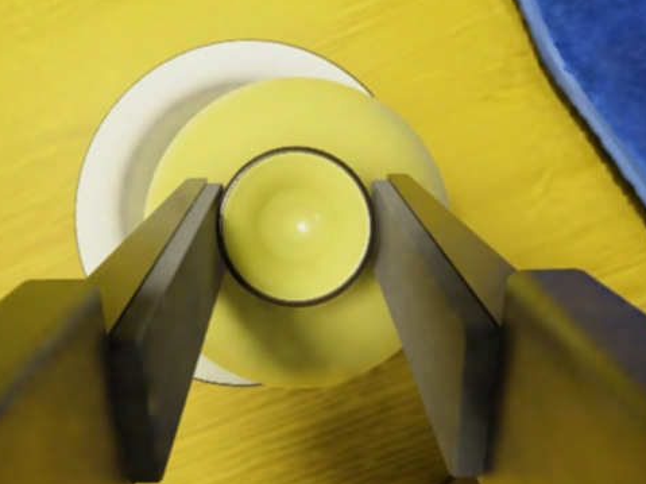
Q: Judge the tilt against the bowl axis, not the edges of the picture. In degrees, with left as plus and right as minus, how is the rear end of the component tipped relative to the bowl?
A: -4°

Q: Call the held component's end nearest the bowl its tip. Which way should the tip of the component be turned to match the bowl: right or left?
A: Right

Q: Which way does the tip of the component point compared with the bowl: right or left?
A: Left

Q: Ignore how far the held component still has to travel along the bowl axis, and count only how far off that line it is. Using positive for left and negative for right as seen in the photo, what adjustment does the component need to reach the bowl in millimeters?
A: +14.9 mm

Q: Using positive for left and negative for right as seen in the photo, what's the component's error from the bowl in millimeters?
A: -14.9 mm

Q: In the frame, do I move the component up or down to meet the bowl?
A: up

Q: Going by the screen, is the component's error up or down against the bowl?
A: The error is down on the screen.
